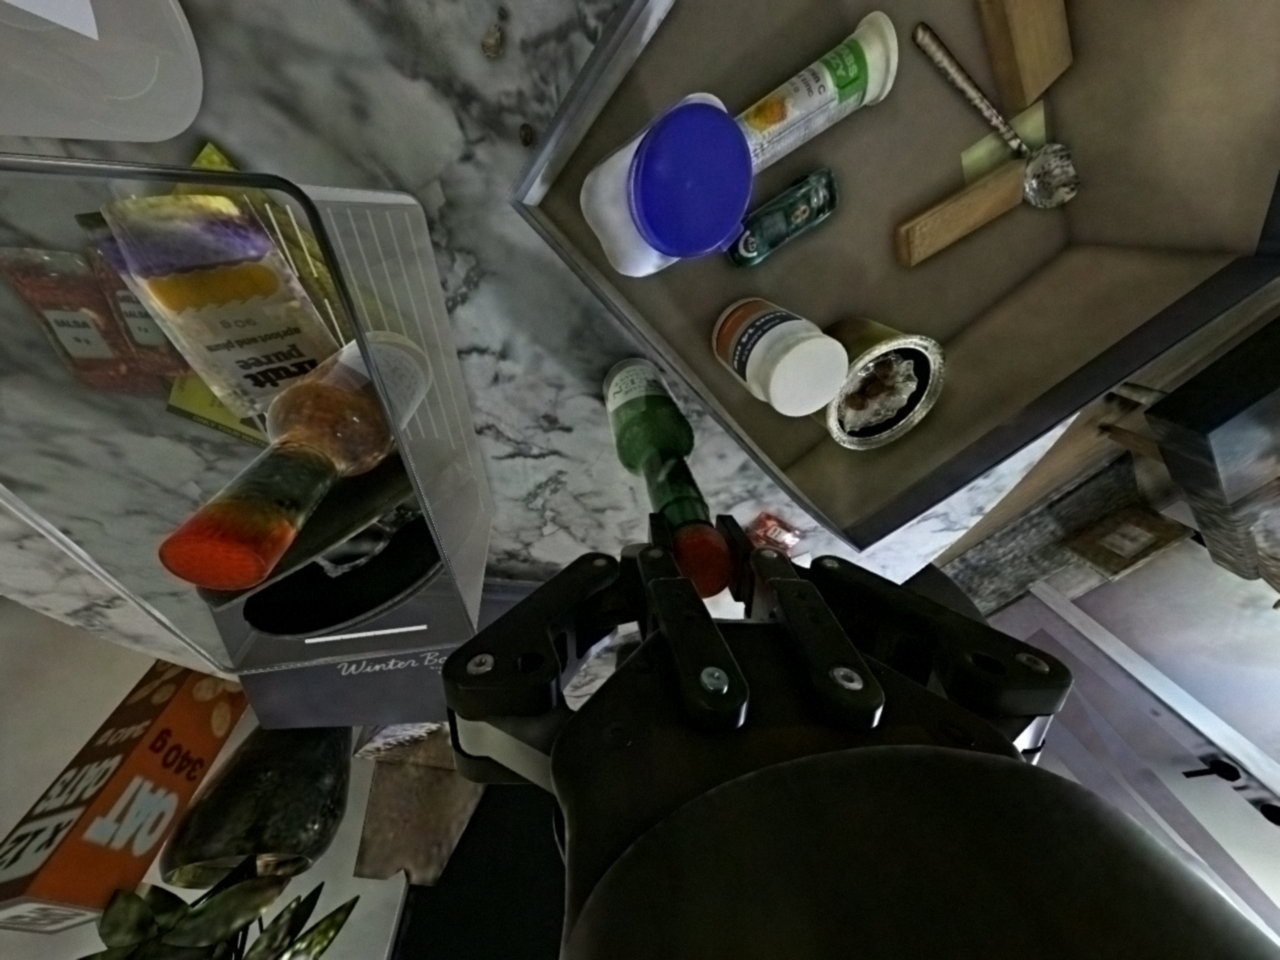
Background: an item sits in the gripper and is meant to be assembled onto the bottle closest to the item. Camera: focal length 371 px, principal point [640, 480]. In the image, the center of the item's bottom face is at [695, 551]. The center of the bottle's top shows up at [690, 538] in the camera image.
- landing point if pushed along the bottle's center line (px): [690, 538]
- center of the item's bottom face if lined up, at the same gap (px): [695, 551]
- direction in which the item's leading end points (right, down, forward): [-0.04, -0.30, 0.95]
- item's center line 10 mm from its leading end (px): [699, 564]
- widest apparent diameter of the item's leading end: 62 px
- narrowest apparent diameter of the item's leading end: 54 px
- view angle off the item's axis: 31°
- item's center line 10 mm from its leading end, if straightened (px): [702, 570]
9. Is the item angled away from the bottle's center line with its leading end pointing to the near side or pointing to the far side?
far side
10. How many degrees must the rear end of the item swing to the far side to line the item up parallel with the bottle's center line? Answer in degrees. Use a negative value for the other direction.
19
